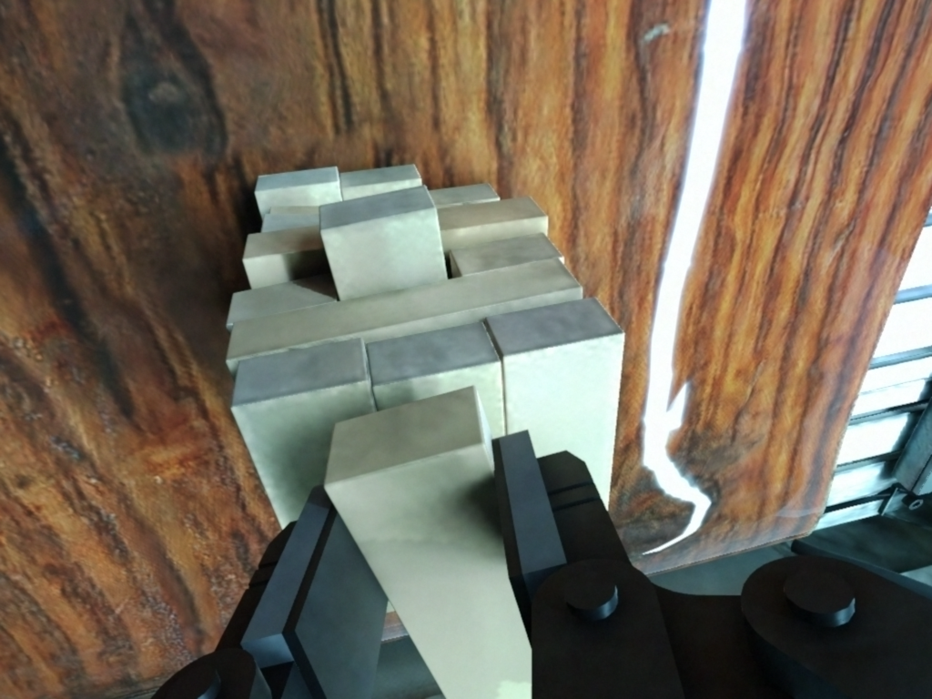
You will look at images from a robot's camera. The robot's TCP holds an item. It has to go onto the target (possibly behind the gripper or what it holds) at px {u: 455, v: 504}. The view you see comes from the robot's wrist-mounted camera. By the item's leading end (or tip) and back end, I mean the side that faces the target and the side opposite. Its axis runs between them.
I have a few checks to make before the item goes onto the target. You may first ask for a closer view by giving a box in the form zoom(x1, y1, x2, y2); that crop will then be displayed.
zoom(190, 179, 710, 699)
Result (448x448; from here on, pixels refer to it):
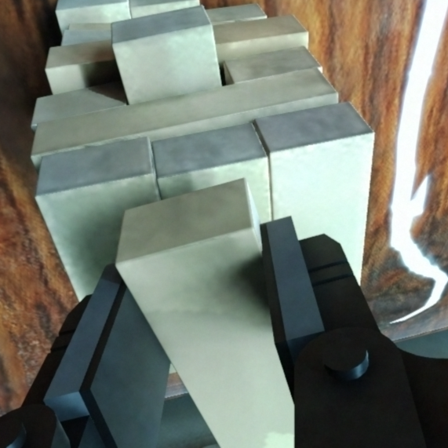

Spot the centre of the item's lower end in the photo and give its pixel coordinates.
[235, 314]

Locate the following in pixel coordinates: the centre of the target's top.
[228, 279]

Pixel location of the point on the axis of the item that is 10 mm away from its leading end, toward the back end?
[239, 352]

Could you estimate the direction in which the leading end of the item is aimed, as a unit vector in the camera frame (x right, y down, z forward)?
[-0.08, -0.53, 0.85]

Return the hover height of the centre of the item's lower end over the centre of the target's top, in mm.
14 mm

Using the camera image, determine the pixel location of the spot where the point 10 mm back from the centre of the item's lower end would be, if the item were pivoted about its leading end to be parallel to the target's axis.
[245, 353]

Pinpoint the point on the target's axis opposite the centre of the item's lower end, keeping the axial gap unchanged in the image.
[240, 326]

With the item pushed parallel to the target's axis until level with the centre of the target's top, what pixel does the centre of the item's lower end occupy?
[223, 268]

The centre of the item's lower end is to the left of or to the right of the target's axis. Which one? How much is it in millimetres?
0 mm

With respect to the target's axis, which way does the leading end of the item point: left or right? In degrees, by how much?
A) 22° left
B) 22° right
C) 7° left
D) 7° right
D

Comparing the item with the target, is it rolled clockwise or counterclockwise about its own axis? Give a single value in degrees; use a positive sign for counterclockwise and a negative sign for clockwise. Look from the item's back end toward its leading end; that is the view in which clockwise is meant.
10

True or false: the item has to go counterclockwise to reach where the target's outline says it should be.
False.

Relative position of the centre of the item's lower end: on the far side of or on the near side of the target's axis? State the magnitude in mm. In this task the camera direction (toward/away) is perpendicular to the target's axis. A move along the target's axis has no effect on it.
near side, 5 mm

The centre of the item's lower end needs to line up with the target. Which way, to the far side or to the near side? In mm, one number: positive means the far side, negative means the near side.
5

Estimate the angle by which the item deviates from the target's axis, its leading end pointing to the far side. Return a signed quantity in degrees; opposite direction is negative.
4
